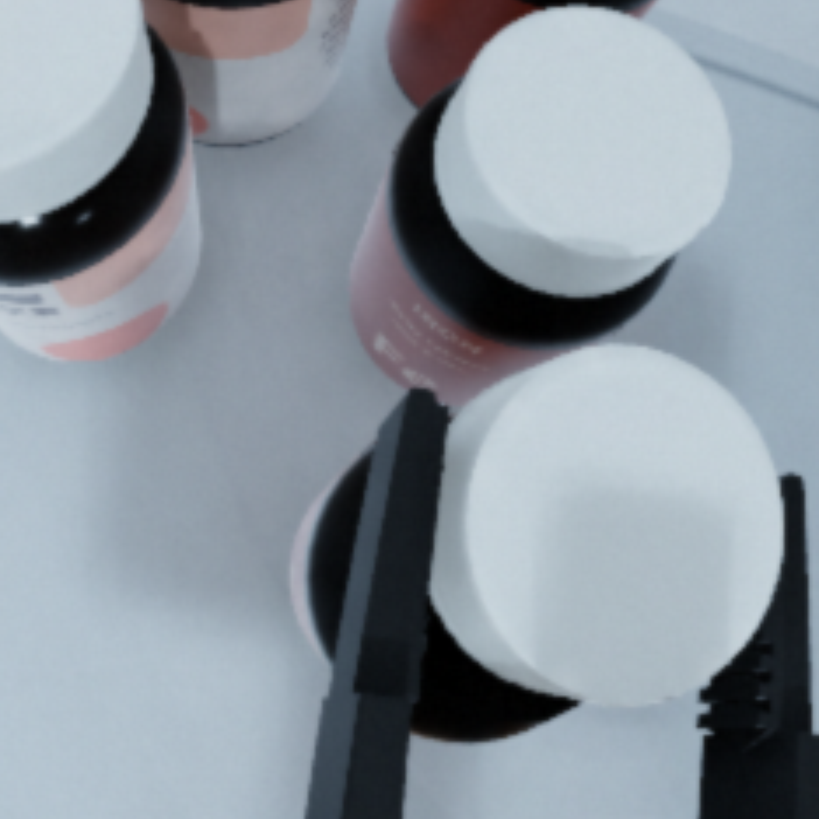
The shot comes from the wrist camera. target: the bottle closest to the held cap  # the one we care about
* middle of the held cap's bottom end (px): (577, 529)
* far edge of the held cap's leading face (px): (717, 525)
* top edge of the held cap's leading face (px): (571, 365)
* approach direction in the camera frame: [-0.35, 0.06, 0.93]
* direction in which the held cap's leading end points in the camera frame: [-0.44, 0.06, 0.90]
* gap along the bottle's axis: 3.7 mm
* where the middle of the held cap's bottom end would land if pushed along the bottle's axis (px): (569, 530)
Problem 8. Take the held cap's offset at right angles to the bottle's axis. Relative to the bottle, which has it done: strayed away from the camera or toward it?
away
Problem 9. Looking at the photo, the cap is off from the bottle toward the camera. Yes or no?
No
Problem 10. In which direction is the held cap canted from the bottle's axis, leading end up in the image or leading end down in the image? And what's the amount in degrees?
0°
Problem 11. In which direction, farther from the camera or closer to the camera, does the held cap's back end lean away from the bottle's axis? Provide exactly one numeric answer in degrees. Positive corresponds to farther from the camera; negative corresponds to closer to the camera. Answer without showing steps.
5
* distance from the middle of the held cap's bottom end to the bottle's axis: 10.8 mm
